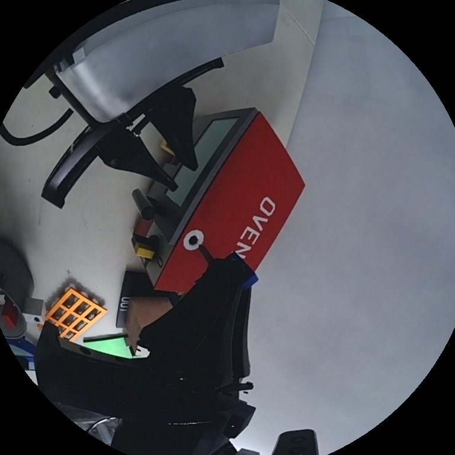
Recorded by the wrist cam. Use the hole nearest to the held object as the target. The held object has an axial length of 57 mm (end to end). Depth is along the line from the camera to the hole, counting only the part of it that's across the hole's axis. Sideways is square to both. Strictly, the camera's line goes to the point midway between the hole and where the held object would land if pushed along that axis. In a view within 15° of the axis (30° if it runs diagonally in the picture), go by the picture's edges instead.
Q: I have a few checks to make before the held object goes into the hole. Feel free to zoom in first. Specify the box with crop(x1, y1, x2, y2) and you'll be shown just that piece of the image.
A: crop(150, 200, 250, 300)
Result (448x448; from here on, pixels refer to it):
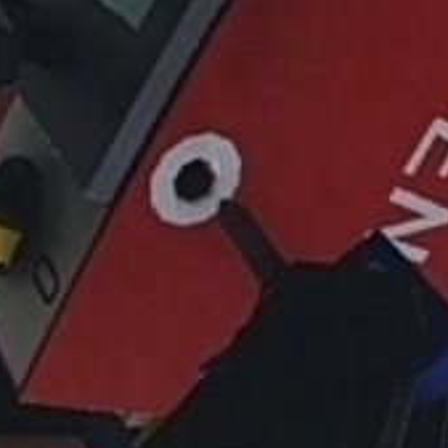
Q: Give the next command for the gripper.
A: Swing the held object's tail end 7° right, pivoting on its leading end. Move the held object 0.08 cm left. Then guide it straight in.
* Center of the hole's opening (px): (196, 180)
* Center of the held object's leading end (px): (223, 202)
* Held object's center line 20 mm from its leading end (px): (268, 267)
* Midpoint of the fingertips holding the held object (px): (380, 306)
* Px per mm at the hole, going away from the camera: 3.8
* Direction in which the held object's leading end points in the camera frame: [-0.50, -0.47, 0.73]
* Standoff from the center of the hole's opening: 1.03 cm
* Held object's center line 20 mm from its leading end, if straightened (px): (280, 259)
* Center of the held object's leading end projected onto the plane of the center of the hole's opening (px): (198, 176)
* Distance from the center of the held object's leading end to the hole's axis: 0.09 cm
